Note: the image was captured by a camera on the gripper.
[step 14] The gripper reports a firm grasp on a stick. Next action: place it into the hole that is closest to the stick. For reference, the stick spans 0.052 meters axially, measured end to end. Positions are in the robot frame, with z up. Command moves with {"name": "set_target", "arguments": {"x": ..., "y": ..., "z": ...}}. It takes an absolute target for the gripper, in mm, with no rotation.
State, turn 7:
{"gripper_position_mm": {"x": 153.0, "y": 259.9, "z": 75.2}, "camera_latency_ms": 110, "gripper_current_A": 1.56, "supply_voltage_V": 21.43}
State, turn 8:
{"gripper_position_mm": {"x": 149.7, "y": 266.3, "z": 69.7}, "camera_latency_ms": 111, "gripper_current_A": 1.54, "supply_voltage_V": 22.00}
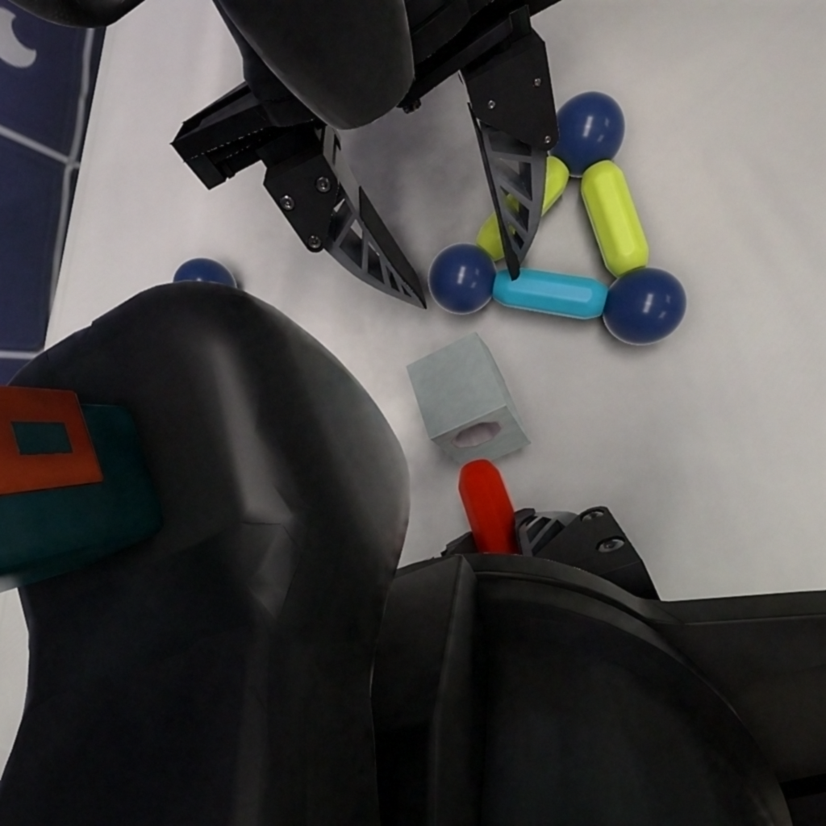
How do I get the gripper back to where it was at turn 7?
{"name": "set_target", "arguments": {"x": 153.0, "y": 259.9, "z": 75.2}}
